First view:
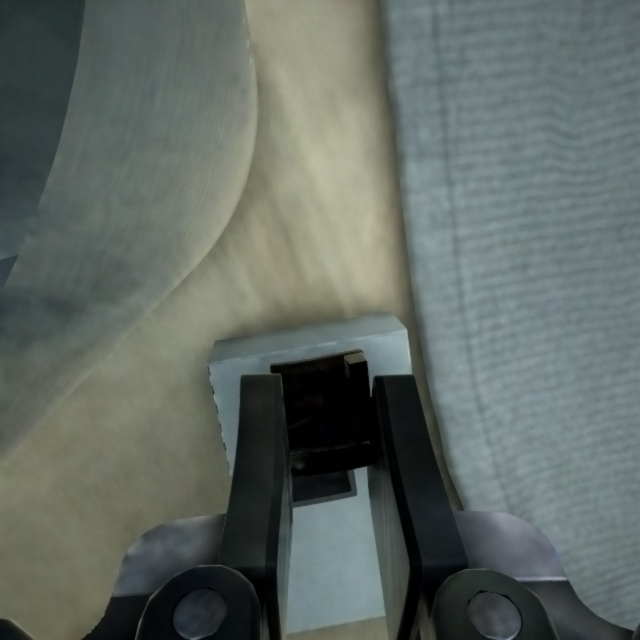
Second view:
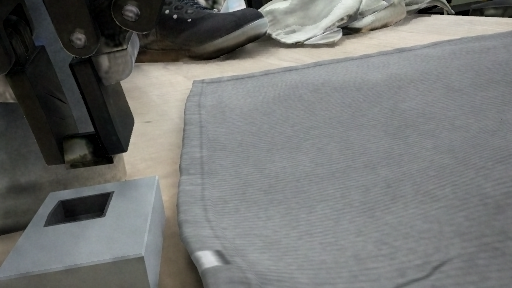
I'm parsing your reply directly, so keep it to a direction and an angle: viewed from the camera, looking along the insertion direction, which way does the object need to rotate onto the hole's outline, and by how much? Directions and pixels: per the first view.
counterclockwise 2°

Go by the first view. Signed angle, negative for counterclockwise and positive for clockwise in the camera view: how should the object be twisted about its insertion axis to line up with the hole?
-2°

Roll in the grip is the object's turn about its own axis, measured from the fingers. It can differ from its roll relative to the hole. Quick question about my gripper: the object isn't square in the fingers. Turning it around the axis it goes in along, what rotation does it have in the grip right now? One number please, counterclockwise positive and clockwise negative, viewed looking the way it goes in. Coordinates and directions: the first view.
6°

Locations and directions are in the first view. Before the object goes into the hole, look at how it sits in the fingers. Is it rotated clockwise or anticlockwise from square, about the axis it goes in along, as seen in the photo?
It's rotated anticlockwise from square.

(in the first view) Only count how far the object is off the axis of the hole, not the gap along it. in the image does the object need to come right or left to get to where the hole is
left

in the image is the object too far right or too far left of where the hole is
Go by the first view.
too far right

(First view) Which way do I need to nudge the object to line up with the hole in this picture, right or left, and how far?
Left, 5.1 mm

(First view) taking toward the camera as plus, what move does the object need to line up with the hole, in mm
-14.9 mm

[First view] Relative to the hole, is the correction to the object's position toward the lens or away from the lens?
Away from the lens
